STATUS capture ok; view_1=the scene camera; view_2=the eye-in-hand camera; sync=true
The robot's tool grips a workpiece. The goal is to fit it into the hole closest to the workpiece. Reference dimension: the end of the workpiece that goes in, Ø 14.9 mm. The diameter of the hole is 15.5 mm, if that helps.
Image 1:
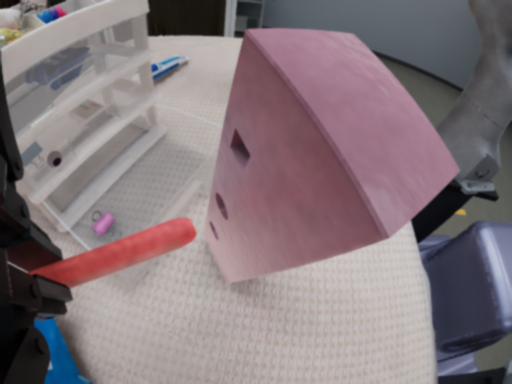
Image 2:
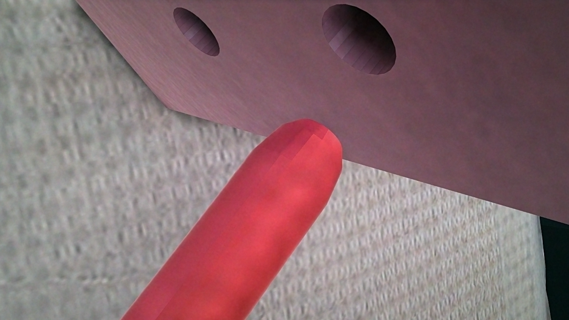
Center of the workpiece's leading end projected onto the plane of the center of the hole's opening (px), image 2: [377, 65]
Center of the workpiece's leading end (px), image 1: [193, 227]
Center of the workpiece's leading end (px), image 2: [319, 137]
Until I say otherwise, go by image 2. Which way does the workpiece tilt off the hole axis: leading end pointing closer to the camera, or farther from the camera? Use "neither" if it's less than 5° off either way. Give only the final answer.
neither
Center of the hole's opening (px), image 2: [357, 41]
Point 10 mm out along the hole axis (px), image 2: [325, 79]
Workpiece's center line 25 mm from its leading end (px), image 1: [146, 244]
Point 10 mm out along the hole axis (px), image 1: [204, 213]
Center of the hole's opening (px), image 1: [221, 206]
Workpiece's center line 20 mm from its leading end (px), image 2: [248, 230]
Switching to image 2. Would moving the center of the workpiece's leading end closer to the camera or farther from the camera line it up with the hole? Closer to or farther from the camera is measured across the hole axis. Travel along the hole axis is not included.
Closer
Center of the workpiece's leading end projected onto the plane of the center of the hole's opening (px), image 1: [226, 214]
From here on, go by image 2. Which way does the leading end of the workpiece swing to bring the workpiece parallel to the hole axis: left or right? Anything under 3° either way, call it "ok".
ok
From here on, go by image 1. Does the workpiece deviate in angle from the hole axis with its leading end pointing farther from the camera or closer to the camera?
Farther
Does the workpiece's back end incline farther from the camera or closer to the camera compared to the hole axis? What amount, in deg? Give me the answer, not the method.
2° closer
